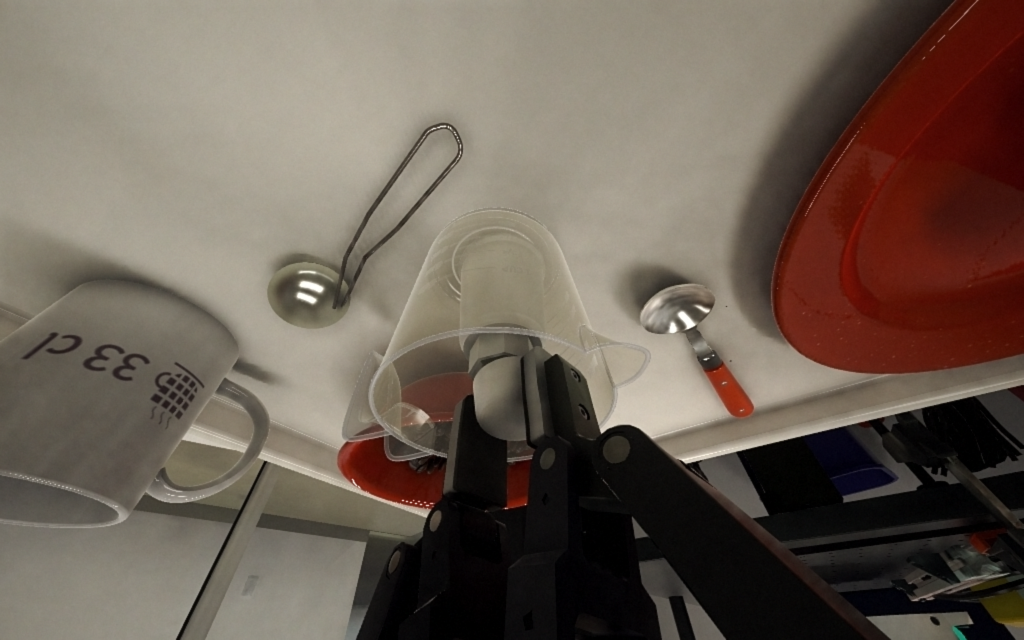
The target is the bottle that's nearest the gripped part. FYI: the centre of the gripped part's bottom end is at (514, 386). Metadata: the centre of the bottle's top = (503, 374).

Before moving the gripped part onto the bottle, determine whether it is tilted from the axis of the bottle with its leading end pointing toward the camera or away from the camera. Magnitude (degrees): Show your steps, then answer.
If it were straight, the gripped part would be seen about 56° from end-on
It's seen about 49° from end-on
Its rear end leans 56 - 49 = 7° toward the camera, so its leading end points away from the camera
=> Away, 7°

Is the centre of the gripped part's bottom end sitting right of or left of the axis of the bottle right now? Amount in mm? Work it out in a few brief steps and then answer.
Leading end at (514, 386), bottle at (503, 374)
Gap along the axis ≈ 2.7 mm
Pushed straight on, it lands at (514, 380)
Its miss has a component of 11.4 px right
Scale that way ≈ 2.59 px/mm
Offset = 11.4 / 2.59 = 4.4 mm
=> Right, 4.4 mm

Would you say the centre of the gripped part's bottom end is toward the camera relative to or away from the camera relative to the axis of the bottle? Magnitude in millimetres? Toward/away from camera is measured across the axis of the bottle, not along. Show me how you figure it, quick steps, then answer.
Leading end at (514, 386), bottle at (503, 374)
Gap along the axis ≈ 2.7 mm
Pushed straight on, it lands at (514, 380)
Its miss has a component of 6.5 px away from the camera
Scale that way ≈ 1.52 px/mm
Offset = 6.5 / 1.52 = 4.3 mm
=> Away, 4.3 mm
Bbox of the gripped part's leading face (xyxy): [473, 356, 556, 412]
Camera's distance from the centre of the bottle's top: 13.0 cm
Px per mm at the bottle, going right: 2.6
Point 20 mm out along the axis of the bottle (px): (503, 422)
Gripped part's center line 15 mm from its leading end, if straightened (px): (516, 422)
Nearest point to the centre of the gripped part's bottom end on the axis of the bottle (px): (503, 380)
